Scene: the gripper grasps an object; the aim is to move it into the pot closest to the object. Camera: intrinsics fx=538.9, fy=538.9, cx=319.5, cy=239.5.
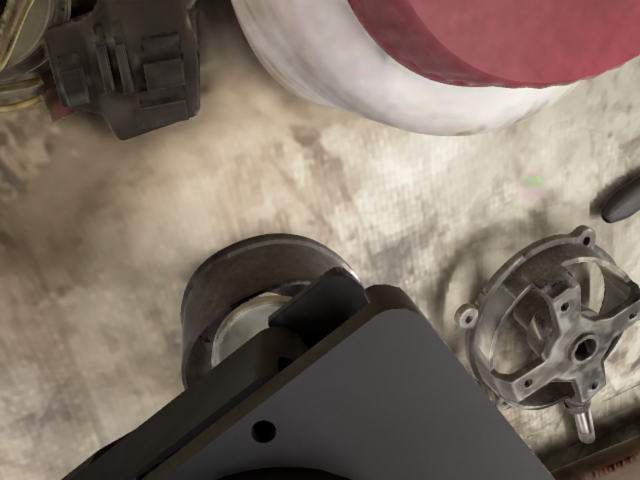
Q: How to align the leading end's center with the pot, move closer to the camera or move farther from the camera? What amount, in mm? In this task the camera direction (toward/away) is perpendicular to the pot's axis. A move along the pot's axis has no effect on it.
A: 13.1 mm farther

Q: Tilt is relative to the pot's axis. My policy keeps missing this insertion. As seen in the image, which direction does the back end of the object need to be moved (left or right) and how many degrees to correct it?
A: Right, 9 degrees
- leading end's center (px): [274, 351]
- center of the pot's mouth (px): [284, 373]
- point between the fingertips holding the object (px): [280, 358]
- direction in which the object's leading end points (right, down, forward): [-0.13, -0.32, 0.94]
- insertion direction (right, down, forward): [-0.28, -0.31, 0.91]
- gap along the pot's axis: 4.7 mm
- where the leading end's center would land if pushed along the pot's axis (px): [272, 345]
